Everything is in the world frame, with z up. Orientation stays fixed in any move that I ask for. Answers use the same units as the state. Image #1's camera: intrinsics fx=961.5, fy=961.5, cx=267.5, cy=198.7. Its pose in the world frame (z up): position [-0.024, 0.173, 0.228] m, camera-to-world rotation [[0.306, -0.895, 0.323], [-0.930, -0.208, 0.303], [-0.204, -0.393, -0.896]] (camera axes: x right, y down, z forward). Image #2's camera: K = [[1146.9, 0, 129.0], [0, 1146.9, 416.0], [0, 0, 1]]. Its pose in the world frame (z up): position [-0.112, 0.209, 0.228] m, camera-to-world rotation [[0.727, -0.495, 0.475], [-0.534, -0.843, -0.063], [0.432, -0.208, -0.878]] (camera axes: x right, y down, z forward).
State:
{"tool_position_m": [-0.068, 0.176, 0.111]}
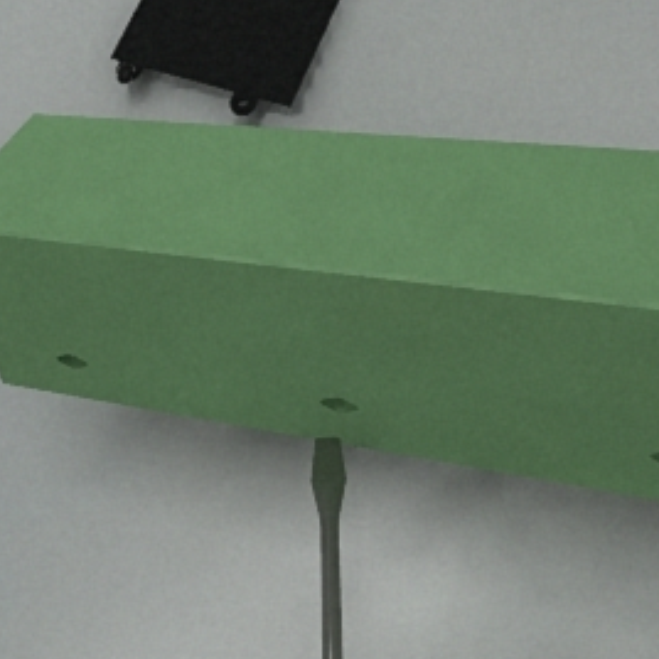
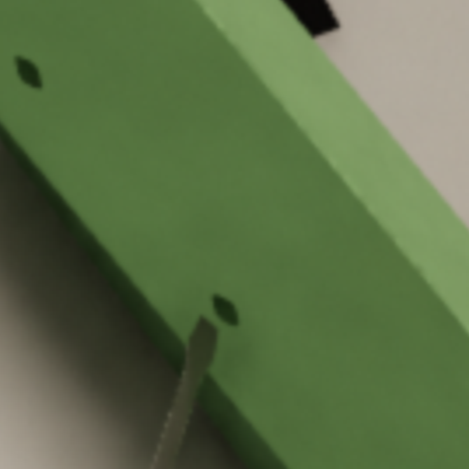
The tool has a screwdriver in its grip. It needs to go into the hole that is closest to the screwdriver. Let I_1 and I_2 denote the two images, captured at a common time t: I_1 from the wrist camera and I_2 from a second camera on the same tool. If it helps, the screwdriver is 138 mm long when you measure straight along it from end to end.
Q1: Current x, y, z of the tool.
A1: [-0.068, 0.176, 0.111]
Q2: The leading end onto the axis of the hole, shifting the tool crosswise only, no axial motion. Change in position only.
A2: [0.000, 0.000, 0.000]
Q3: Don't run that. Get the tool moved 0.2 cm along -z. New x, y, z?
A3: [-0.068, 0.176, 0.109]
